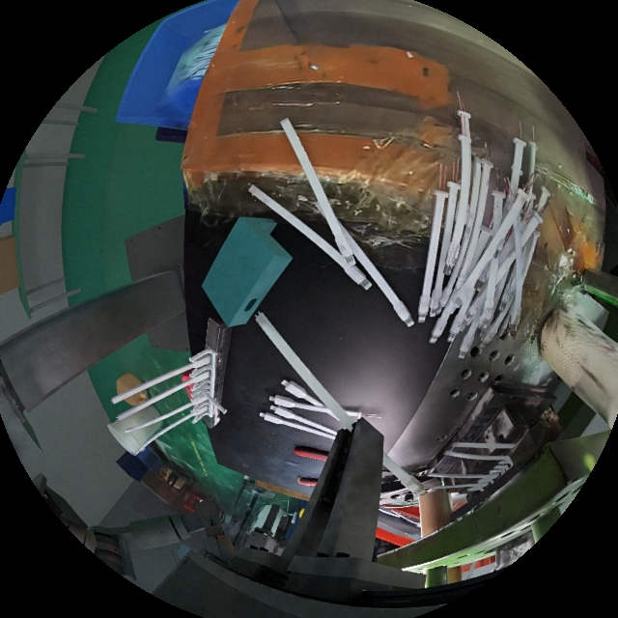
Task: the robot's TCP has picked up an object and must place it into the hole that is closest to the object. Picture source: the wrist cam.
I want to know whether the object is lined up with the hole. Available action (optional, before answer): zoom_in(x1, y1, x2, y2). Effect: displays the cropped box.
zoom_in(210, 260, 310, 360)
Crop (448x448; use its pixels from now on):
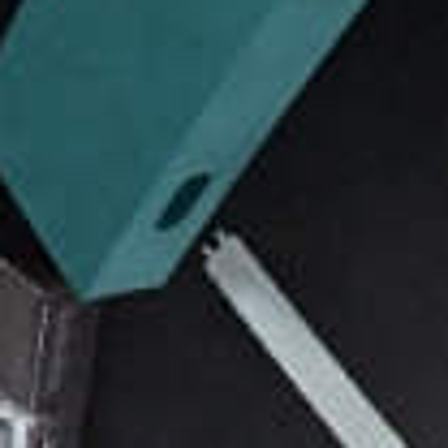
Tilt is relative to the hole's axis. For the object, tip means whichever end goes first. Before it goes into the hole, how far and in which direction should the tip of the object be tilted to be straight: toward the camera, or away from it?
5° away from the camera
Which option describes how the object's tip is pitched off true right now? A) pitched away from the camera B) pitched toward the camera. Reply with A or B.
B
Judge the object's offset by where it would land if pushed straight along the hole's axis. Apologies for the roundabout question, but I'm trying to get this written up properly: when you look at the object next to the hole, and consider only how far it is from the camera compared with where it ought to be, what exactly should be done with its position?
Move it closer to the camera
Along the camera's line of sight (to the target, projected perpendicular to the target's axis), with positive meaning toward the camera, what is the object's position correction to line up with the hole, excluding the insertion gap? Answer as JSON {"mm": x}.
{"mm": 2.2}
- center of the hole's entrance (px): (182, 202)
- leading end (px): (211, 239)
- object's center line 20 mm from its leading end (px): (303, 352)
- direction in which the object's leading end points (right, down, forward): [-0.66, -0.73, 0.20]
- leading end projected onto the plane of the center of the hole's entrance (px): (187, 208)
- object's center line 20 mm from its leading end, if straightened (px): (299, 352)
